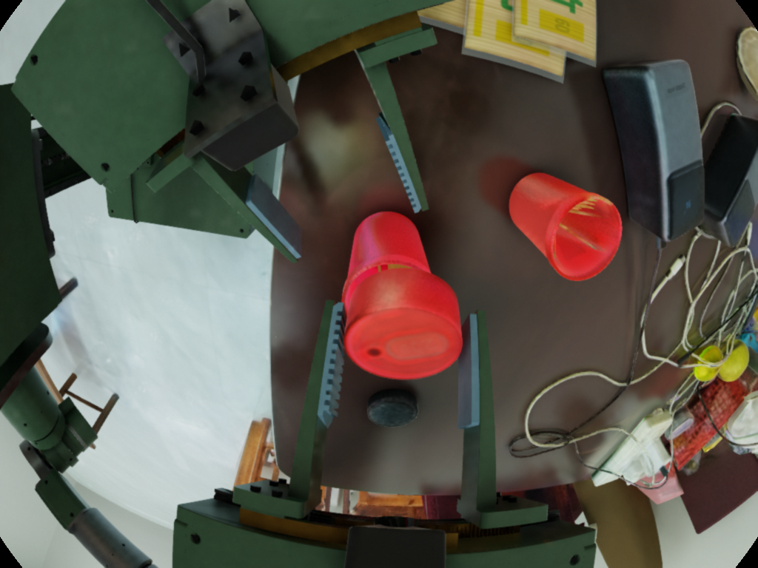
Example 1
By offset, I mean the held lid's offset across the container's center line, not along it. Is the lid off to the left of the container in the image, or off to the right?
It's off to the right.
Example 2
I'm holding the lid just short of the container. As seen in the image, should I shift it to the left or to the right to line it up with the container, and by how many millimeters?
To the left, 5.9 mm
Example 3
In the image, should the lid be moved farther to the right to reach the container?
No
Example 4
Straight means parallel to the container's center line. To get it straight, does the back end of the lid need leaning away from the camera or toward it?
Toward the camera
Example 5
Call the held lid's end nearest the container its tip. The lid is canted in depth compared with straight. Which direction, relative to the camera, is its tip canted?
Toward the camera
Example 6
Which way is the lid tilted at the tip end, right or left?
Right
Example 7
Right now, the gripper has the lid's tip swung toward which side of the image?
Right
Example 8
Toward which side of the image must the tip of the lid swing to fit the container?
Left
